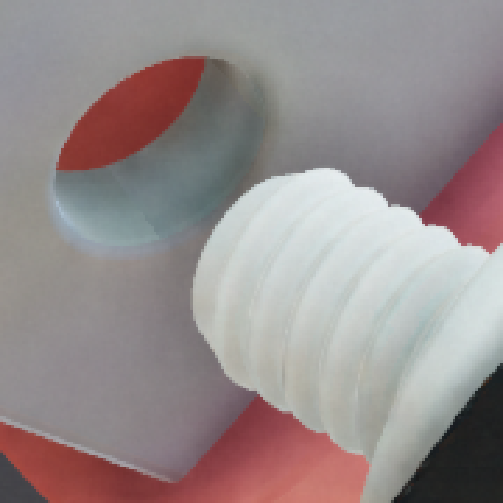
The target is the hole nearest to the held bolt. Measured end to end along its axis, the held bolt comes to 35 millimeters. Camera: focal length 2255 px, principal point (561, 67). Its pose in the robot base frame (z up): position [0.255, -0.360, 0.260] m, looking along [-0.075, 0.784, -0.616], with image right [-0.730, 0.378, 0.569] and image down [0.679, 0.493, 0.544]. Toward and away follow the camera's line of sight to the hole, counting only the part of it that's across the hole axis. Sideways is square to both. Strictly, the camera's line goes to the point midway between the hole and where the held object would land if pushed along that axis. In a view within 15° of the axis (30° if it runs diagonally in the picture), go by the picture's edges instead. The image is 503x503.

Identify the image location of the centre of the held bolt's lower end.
(261, 259)
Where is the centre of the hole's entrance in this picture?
(164, 156)
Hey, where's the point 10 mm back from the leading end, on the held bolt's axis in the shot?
(375, 324)
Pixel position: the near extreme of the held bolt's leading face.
(224, 209)
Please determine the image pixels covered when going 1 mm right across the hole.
15.1
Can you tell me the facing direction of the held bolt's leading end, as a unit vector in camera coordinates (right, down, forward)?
[-0.79, -0.38, 0.48]
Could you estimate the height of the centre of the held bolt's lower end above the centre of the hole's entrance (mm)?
9
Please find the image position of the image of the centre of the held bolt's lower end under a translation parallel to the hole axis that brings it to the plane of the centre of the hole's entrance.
(194, 176)
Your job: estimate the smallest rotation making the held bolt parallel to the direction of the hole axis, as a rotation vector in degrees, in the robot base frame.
[6, 17, 0]
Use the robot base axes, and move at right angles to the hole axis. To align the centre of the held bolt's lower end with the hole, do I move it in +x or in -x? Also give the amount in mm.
0 mm
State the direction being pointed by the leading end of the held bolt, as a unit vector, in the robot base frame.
[0.29, -0.11, -0.95]
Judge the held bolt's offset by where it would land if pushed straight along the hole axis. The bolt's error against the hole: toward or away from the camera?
Away
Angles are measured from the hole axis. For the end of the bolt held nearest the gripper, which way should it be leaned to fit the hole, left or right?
left
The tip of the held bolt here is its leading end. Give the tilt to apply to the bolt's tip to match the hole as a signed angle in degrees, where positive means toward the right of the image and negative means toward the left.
+17°
